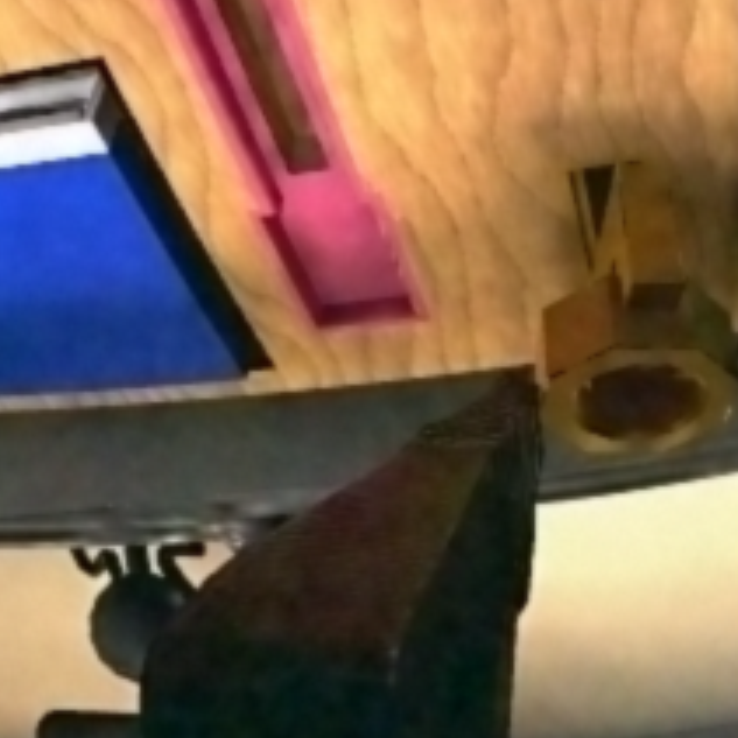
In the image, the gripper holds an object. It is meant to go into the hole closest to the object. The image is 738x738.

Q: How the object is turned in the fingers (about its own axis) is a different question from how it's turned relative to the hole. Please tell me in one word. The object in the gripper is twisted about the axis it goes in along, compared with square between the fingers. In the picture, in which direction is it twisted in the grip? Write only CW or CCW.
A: CW
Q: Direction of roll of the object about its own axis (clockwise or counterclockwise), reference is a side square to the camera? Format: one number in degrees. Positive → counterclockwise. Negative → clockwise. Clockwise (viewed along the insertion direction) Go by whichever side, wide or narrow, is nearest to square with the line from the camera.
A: -13
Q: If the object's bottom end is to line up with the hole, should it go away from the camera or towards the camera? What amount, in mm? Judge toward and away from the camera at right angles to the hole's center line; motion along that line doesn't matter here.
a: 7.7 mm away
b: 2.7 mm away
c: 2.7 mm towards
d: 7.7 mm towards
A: b
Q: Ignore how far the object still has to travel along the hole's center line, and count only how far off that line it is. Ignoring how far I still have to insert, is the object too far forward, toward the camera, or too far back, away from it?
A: It's too far forward.
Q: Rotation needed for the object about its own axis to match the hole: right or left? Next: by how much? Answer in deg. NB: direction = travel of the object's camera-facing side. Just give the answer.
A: 15 degrees left
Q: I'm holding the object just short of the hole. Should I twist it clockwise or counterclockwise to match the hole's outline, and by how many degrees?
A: Counterclockwise, 15 degrees.
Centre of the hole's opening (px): (620, 254)
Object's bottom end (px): (620, 247)
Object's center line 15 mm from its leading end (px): (630, 327)
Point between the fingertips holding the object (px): (637, 377)
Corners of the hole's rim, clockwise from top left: (571, 172), (639, 162), (661, 322), (604, 331)
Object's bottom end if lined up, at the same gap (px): (620, 259)
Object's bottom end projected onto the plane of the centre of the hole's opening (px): (620, 242)
